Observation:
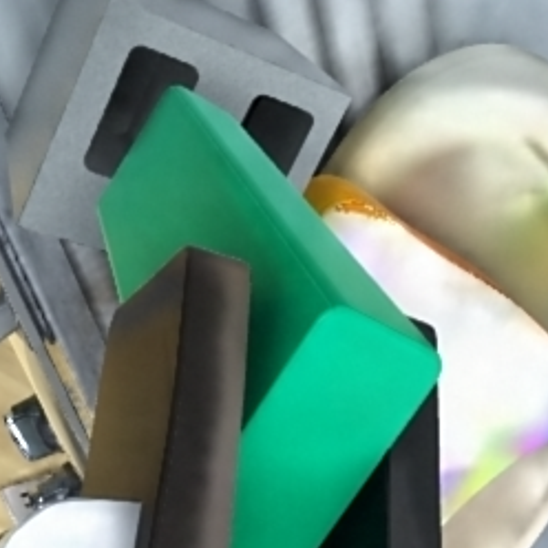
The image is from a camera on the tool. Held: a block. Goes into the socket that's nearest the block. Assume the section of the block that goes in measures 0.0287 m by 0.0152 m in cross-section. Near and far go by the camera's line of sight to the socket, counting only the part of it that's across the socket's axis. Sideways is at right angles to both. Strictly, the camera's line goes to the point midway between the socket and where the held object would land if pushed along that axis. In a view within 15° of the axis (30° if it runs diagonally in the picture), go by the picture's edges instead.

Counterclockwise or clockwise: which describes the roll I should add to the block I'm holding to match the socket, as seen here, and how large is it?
Counterclockwise, 8°.

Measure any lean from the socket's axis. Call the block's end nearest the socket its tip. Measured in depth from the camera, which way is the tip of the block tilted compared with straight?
Away from the camera
